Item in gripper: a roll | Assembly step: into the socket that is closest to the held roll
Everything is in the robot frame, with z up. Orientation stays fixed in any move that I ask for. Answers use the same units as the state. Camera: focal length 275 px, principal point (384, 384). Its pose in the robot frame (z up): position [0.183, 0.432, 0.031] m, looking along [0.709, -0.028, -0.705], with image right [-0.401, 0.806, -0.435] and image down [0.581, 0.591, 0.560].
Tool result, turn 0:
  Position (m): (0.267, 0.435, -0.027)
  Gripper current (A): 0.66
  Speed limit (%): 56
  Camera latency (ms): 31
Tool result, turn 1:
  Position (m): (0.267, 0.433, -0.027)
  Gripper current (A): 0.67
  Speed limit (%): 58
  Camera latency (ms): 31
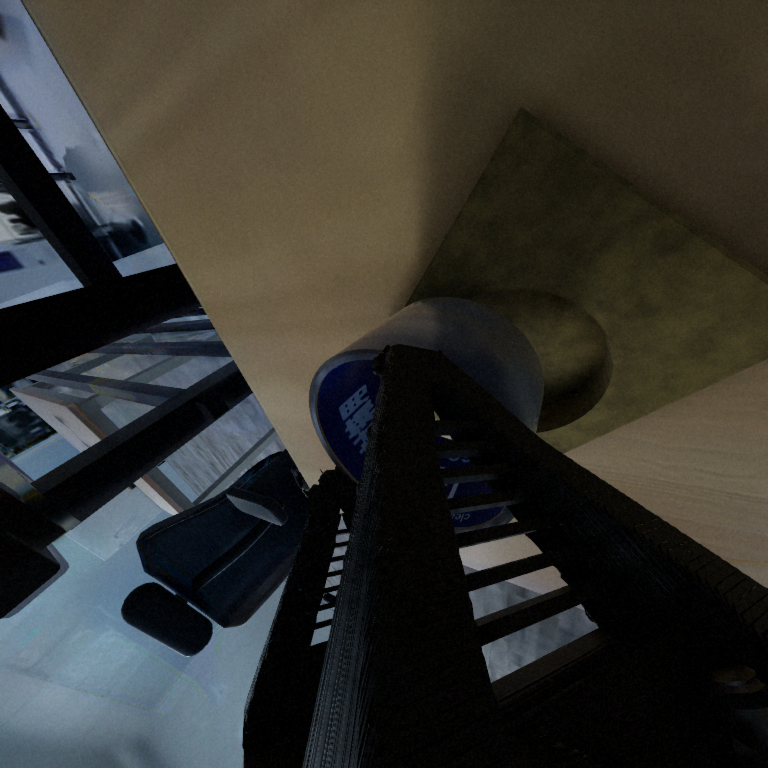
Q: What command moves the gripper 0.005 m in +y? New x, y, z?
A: (0.267, 0.438, -0.027)

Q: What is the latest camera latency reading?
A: 31 ms

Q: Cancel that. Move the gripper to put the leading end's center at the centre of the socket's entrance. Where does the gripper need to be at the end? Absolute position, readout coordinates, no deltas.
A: (0.254, 0.455, -0.046)

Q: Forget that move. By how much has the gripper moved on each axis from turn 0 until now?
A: (0.000, -0.002, 0.000)
